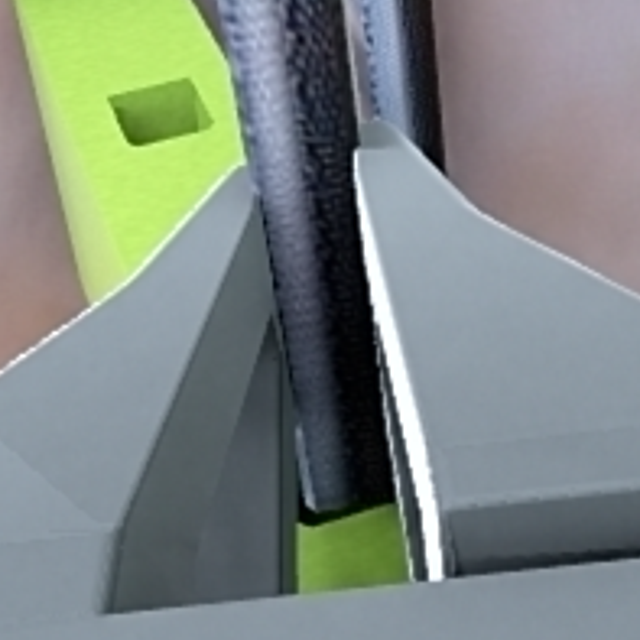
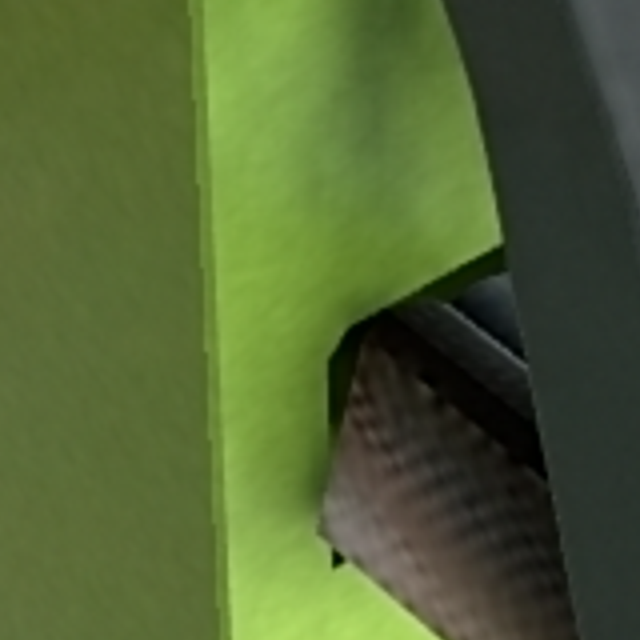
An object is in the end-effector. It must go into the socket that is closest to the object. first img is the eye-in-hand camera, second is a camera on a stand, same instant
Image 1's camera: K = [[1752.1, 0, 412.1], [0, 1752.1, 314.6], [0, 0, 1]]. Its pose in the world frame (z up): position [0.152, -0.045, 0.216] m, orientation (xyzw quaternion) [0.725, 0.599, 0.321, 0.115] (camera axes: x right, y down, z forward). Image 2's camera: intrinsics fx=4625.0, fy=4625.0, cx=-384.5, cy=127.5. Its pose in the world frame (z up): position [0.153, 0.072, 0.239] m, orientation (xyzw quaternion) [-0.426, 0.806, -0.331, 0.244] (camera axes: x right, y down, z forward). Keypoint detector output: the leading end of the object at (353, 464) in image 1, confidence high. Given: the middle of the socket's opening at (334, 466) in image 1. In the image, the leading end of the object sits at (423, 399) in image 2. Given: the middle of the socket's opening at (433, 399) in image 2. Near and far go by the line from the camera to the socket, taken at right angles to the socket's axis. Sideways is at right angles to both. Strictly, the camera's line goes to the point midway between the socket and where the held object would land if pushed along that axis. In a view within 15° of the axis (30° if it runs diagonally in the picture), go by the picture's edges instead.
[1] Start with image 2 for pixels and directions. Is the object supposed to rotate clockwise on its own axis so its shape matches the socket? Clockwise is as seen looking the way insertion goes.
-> no
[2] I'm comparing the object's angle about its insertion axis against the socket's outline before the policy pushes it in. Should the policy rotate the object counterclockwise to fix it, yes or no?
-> Yes.
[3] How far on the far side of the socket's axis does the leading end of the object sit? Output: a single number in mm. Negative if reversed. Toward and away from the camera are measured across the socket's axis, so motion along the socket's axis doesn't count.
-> -2.3
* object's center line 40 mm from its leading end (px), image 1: (301, 109)
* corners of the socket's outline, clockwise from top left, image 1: (257, 437), (366, 405), (414, 496), (299, 531)
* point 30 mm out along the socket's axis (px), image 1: (298, 208)
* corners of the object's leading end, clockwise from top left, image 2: (369, 312), (532, 264), (474, 482), (315, 533)
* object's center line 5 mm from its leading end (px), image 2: (499, 463)
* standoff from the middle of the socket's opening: 1.2 mm
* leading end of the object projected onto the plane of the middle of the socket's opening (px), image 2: (406, 384)
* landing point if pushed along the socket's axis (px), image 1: (354, 473)
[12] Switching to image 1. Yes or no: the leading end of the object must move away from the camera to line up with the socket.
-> yes
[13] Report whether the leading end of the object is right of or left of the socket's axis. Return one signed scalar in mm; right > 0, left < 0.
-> 1.8
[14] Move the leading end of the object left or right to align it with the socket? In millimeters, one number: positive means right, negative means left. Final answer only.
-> -1.8
